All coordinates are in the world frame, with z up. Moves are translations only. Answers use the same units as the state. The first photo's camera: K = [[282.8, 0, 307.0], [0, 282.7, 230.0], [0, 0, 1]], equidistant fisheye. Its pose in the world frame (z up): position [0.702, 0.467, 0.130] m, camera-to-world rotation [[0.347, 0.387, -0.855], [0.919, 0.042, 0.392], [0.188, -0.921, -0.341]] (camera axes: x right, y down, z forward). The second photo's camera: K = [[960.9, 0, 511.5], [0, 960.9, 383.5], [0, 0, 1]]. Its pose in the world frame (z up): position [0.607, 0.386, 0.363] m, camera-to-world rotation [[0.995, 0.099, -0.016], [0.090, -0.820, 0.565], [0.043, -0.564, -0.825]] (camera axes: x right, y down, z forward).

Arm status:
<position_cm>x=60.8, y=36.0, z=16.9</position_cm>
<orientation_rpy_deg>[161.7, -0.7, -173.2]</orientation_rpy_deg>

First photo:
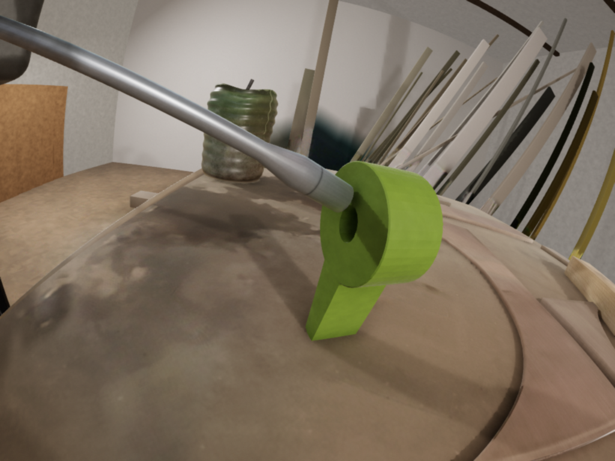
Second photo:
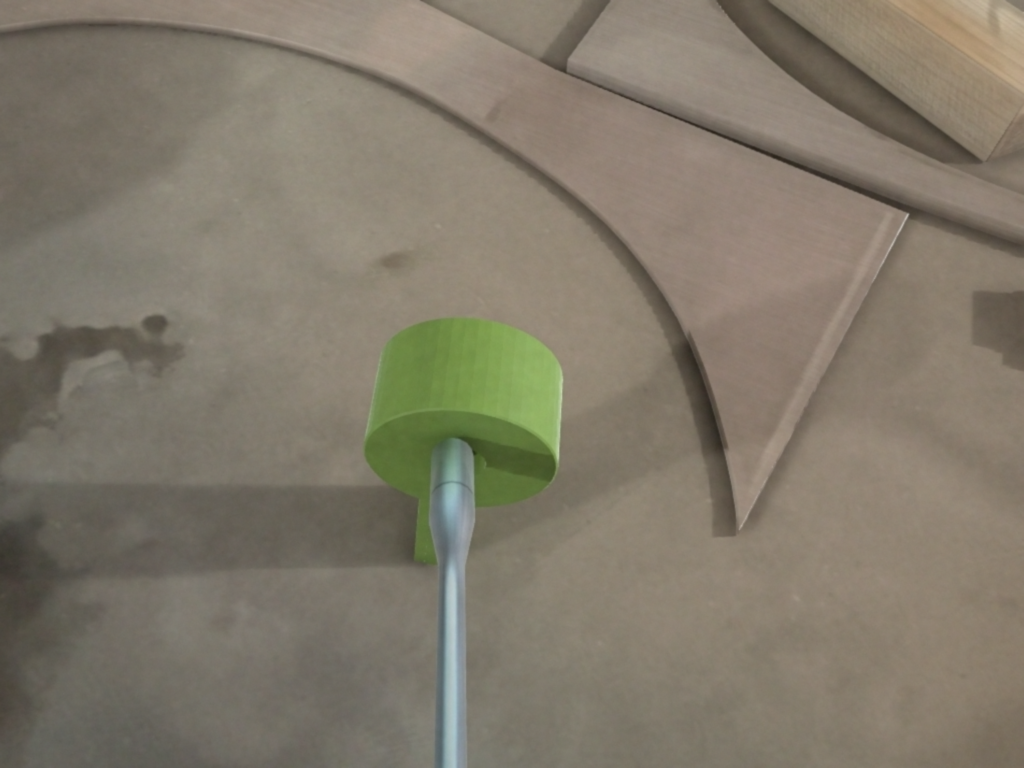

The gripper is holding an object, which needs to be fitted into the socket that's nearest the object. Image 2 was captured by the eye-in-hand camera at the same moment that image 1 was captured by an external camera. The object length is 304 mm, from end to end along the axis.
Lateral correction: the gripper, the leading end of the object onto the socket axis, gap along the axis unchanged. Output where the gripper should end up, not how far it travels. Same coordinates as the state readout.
x=61.0, y=36.0, z=15.7
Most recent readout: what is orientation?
[161.7, -0.7, -173.2]
